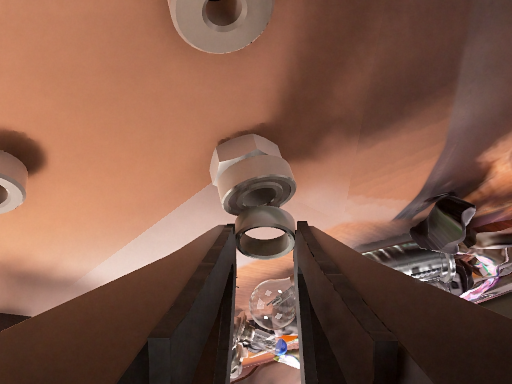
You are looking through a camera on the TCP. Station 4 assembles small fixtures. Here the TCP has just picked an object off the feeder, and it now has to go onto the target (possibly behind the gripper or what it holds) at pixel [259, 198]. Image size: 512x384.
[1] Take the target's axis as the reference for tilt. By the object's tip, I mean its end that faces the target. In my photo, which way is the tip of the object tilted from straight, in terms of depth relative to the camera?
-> Away from the camera

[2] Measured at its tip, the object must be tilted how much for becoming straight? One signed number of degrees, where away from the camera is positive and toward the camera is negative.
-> -14°

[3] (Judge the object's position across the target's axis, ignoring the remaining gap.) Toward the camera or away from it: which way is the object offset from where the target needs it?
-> Away

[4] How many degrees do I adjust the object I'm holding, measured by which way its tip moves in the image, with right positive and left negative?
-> -11°

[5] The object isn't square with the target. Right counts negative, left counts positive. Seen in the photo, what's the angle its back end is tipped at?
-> 11°

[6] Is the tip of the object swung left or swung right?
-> It's swung right.
